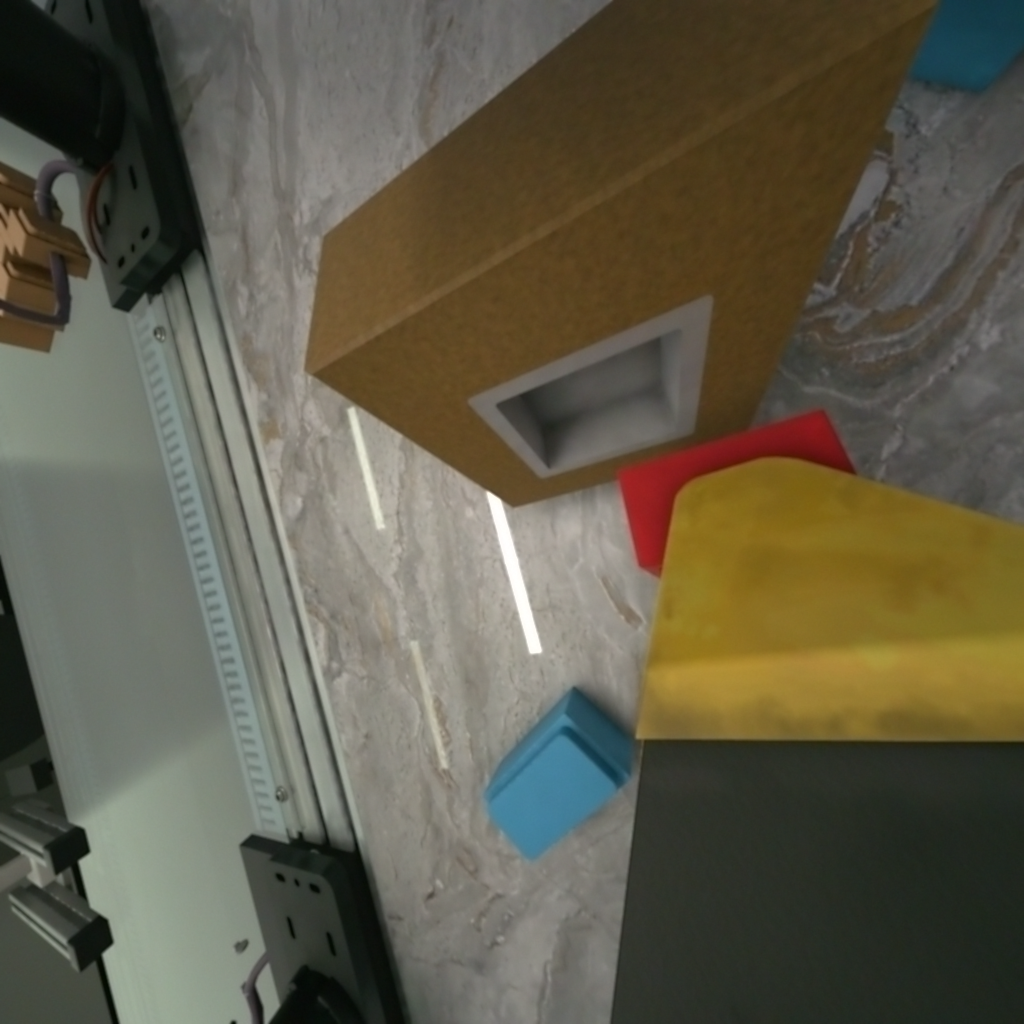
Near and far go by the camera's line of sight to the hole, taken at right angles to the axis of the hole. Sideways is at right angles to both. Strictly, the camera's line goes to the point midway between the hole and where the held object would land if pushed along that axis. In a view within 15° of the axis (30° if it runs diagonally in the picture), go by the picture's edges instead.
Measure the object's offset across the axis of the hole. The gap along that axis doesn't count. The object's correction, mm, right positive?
-18.4 mm
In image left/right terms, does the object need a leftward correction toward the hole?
Yes
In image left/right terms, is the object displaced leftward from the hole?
No
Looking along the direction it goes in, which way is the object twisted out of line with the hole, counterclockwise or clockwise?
It's twisted 5° counterclockwise out of line.
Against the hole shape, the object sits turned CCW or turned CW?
CCW
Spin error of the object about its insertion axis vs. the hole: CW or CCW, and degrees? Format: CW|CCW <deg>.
CCW 5
